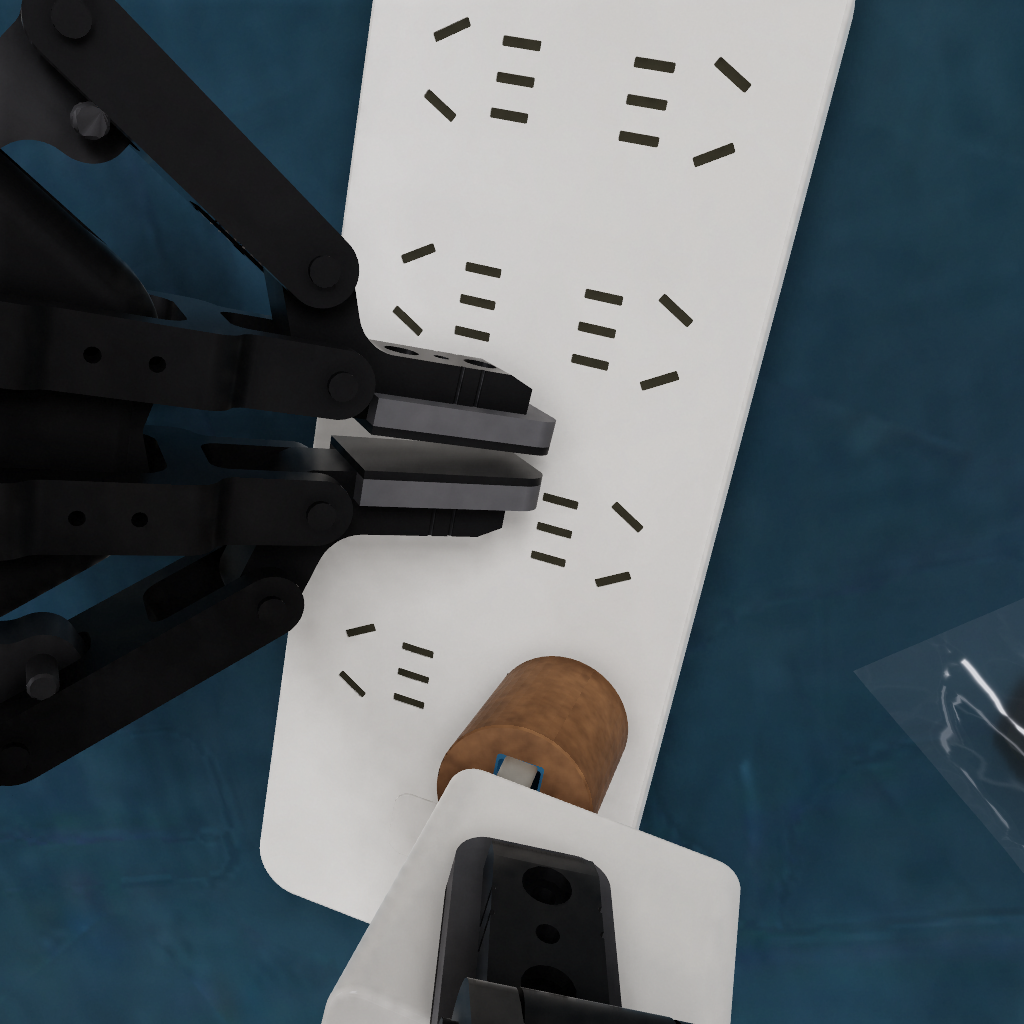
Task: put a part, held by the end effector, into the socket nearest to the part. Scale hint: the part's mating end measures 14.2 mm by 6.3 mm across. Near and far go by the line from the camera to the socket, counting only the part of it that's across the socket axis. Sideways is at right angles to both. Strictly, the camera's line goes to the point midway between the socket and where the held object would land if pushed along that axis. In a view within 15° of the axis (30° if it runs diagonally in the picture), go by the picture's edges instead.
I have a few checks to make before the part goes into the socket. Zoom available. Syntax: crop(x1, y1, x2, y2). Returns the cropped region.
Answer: crop(380, 640, 630, 890)
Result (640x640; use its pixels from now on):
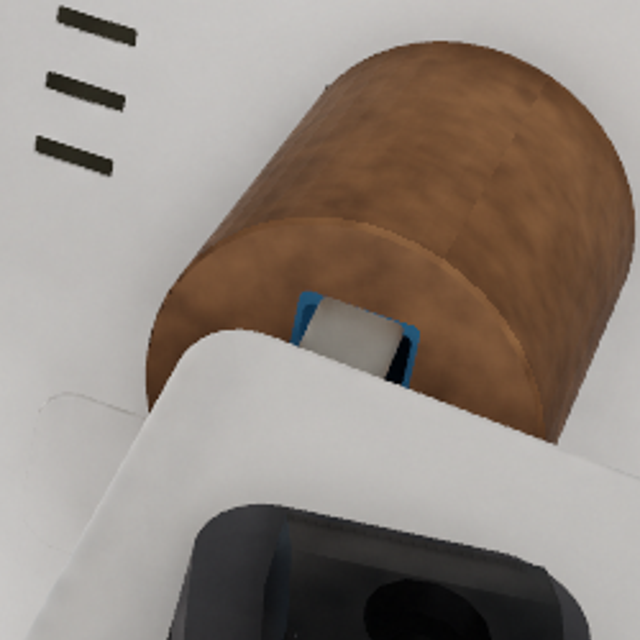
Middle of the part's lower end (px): (341, 385)
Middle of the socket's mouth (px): (338, 414)
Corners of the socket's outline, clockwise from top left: (305, 301), (413, 338), (370, 526), (265, 488)
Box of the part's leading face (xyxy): [277, 291, 407, 478]
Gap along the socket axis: 3 mm
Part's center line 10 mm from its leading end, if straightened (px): (298, 457)
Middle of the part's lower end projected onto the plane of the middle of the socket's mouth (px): (354, 364)
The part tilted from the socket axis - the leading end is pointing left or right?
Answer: Left
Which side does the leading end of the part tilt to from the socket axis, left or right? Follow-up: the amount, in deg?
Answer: Left, 4°
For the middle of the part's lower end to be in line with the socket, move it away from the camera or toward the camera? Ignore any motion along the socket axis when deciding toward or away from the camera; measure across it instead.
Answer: Away
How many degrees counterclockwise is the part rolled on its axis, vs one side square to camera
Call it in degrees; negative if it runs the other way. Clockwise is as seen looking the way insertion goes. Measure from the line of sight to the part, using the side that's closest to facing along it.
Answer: 6
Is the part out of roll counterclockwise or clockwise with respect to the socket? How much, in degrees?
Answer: Clockwise, 4°
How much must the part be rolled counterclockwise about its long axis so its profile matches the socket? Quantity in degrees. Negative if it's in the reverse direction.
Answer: 4
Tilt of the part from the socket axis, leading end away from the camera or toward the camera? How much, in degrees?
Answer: Toward, 3°
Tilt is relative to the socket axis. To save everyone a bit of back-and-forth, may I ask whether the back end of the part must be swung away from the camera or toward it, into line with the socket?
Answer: Toward
